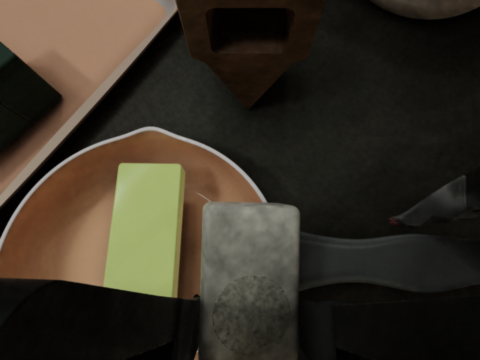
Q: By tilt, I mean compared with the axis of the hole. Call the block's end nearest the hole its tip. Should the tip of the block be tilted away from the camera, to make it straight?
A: Yes
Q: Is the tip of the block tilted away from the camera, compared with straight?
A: No
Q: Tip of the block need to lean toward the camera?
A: No
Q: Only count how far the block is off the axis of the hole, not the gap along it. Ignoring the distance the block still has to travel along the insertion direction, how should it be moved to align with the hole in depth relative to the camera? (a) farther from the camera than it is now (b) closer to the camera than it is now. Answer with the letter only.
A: b
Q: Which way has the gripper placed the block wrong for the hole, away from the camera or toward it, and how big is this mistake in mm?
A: Away from the camera, 4.7 mm.
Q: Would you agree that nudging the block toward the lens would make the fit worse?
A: No
